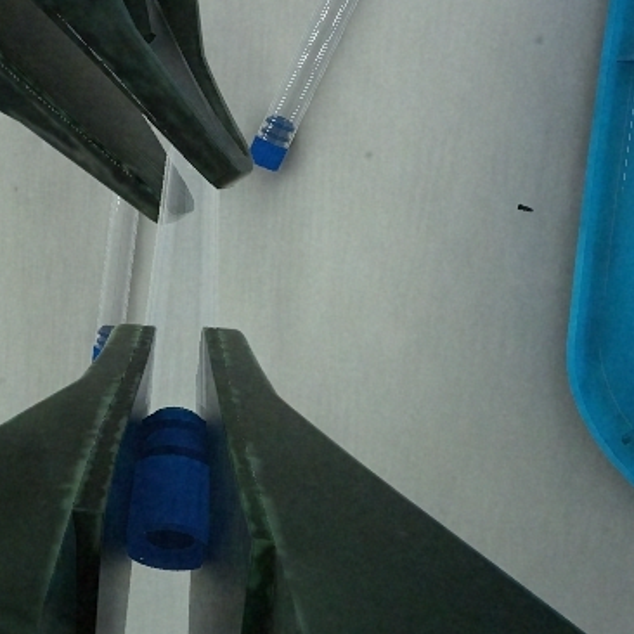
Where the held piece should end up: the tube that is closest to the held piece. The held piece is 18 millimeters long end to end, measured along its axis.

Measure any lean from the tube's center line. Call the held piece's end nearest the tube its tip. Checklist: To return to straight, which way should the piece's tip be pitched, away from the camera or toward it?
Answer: The tip should be pitched 5° away from the camera.

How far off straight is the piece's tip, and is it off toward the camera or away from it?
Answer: 5°, toward the camera
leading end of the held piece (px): [175, 423]
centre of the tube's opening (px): [175, 420]

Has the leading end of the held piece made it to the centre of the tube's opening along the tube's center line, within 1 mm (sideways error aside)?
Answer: yes
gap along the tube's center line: 0.7 mm
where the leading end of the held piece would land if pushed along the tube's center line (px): [176, 419]
